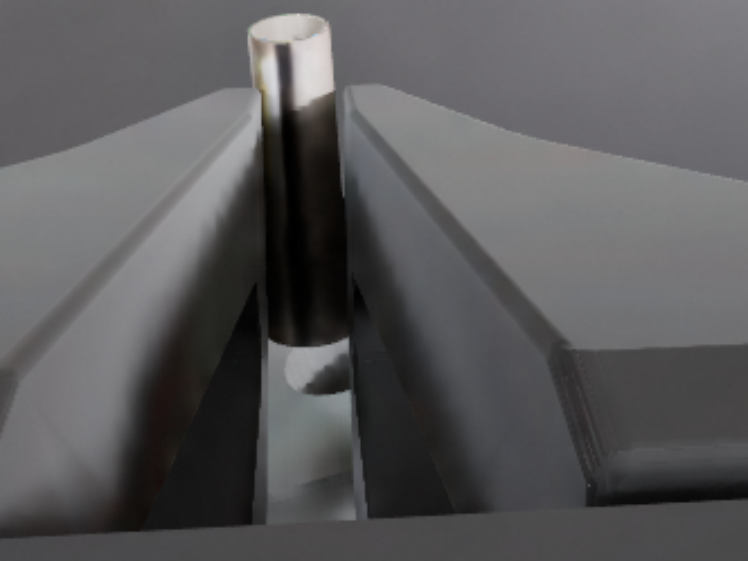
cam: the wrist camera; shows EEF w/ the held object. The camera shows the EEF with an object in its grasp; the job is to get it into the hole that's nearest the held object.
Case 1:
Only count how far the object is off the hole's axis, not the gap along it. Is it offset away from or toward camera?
Toward
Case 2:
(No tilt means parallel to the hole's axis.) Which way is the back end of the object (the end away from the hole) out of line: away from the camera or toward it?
Away from the camera
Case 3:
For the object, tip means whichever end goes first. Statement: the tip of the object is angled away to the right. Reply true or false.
false
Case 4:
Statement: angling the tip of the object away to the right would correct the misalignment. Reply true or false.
true
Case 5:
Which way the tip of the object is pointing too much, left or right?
It points too much to the left.
